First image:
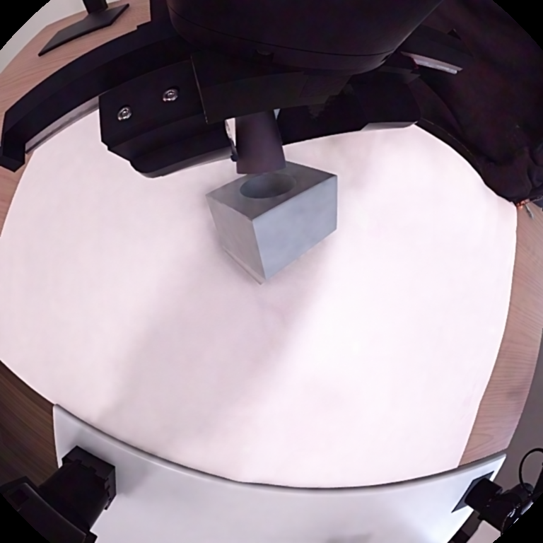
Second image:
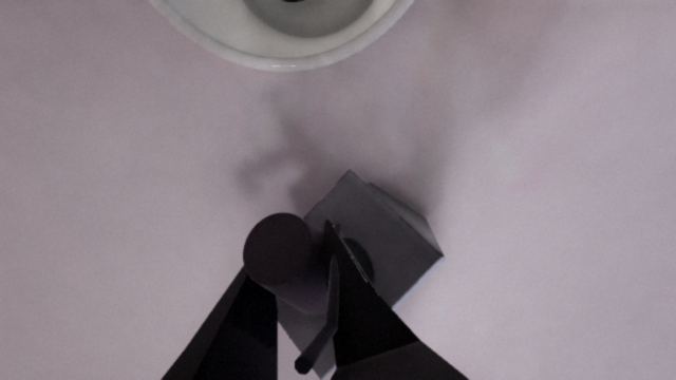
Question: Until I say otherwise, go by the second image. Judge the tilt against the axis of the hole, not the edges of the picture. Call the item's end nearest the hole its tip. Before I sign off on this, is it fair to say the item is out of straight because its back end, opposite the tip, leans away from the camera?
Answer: No
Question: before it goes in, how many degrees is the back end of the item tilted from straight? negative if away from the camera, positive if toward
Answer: +1.6°
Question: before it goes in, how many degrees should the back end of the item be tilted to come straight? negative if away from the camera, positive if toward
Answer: -1.6°
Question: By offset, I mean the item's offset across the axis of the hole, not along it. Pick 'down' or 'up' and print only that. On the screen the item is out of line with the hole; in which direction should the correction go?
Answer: down
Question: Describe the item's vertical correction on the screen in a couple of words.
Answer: Move it down
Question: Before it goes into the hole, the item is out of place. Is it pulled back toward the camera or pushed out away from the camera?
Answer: Pushed out
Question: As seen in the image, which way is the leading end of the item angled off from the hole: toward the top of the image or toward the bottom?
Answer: bottom
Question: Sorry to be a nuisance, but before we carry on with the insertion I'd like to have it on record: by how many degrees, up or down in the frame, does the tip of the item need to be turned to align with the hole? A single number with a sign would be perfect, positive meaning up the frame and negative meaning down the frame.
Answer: +12.1°
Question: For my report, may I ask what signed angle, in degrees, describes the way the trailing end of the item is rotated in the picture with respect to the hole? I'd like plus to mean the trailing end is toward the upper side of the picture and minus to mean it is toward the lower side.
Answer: +12.1°
